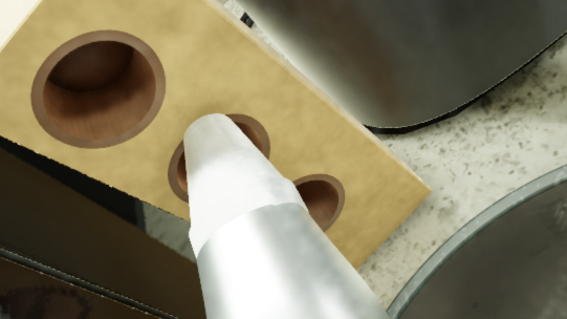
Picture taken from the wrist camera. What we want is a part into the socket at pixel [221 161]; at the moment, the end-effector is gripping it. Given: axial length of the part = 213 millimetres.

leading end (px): (206, 126)
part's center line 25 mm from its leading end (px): (231, 182)
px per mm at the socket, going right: 2.6
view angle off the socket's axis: 40.1°
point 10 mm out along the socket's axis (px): (229, 176)
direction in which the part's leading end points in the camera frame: [-0.43, -0.76, 0.48]
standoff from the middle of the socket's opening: 4.0 mm
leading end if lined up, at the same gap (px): (224, 167)
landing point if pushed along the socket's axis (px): (202, 120)
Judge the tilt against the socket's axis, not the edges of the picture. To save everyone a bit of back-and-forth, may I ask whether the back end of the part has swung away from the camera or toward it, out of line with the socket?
Away
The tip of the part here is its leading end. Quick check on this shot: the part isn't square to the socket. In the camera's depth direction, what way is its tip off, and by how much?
Toward the camera, 19.3°
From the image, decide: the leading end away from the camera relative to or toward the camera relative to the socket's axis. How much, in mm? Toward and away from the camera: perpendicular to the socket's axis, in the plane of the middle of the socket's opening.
21.3 mm toward
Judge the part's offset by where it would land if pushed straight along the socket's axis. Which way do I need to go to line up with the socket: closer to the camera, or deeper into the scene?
Deeper into the scene.
